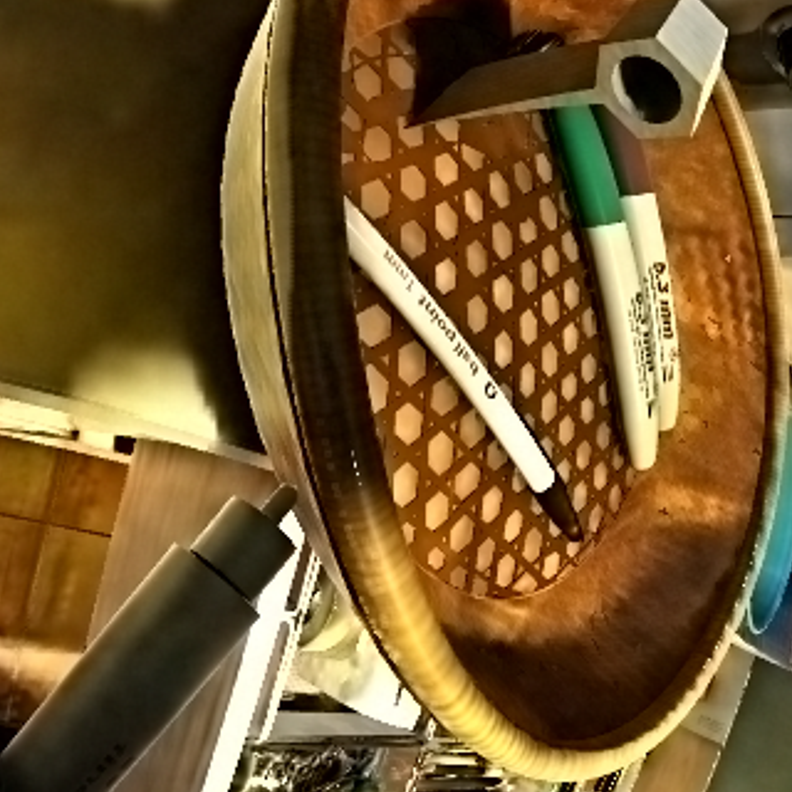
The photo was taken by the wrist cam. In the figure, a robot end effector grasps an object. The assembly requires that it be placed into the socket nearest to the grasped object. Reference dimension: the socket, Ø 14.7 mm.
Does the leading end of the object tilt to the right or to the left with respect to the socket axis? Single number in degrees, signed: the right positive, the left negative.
1

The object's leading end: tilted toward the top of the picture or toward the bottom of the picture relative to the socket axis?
up
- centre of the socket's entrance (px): [646, 90]
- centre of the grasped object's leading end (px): [294, 486]
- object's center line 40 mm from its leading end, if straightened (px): [58, 772]
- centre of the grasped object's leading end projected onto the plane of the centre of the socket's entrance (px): [610, 79]
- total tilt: 5°
